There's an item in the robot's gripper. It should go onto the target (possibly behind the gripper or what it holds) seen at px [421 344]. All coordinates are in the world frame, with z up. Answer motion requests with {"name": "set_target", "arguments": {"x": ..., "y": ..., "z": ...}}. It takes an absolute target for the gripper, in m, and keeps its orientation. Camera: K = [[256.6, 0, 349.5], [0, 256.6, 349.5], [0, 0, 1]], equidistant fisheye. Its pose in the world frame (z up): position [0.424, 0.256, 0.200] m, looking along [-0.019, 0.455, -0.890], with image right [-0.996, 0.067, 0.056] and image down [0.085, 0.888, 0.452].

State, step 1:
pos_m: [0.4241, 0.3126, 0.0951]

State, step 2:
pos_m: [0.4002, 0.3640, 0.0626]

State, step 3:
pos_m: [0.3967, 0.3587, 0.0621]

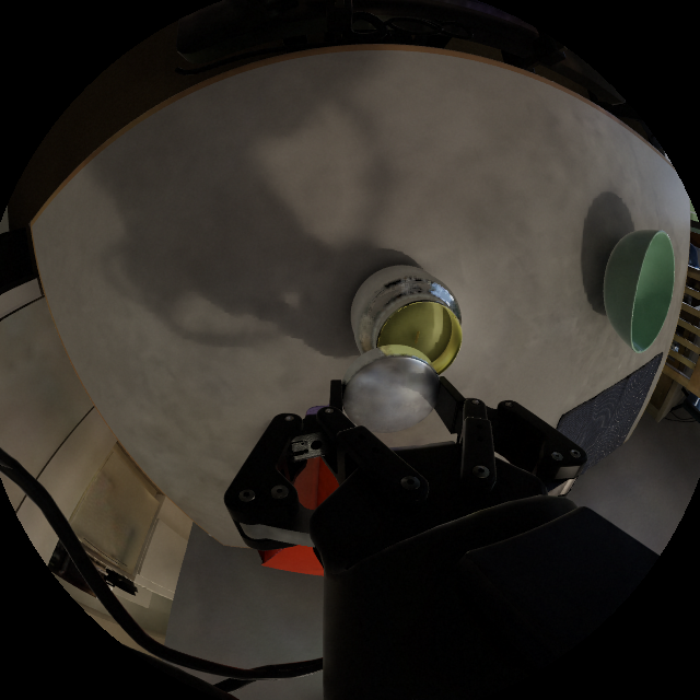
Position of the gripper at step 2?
[0.4002, 0.3640, 0.0626]
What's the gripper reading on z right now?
0.0621
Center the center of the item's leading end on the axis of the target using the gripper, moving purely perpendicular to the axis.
{"name": "set_target", "arguments": {"x": 0.3762, "y": 0.3300, "z": 0.0621}}
